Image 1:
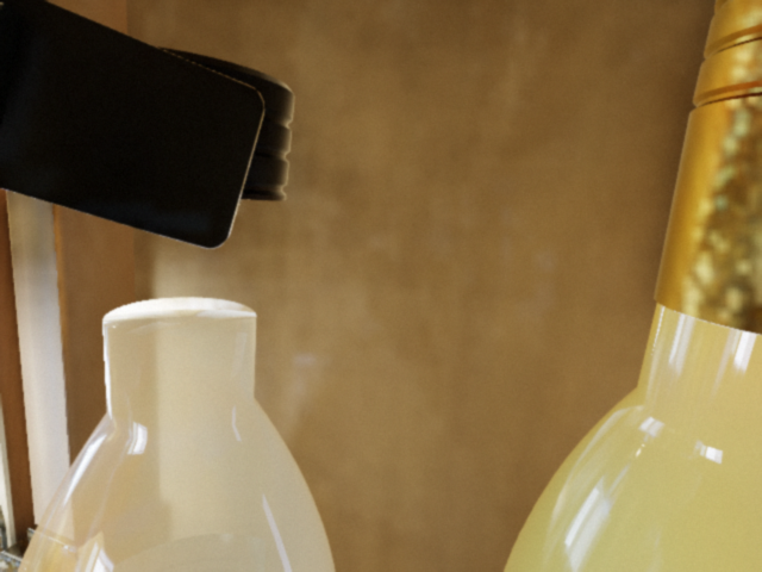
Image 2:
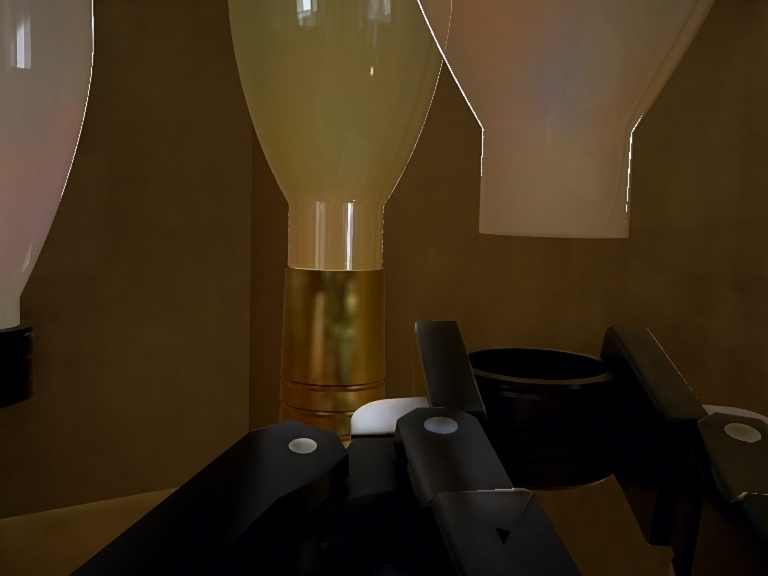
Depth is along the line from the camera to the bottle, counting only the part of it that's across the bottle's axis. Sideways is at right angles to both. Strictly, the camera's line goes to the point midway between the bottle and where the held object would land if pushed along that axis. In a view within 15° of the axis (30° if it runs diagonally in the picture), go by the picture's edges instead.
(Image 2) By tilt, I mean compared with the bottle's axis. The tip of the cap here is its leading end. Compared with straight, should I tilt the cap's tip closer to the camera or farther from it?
Farther from the camera.
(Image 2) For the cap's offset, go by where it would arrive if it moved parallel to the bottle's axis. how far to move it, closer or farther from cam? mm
closer, 1.5 mm
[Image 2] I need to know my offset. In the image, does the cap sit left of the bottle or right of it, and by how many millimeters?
Left of it, 2.1 mm
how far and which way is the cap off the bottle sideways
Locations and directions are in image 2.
2.1 mm left
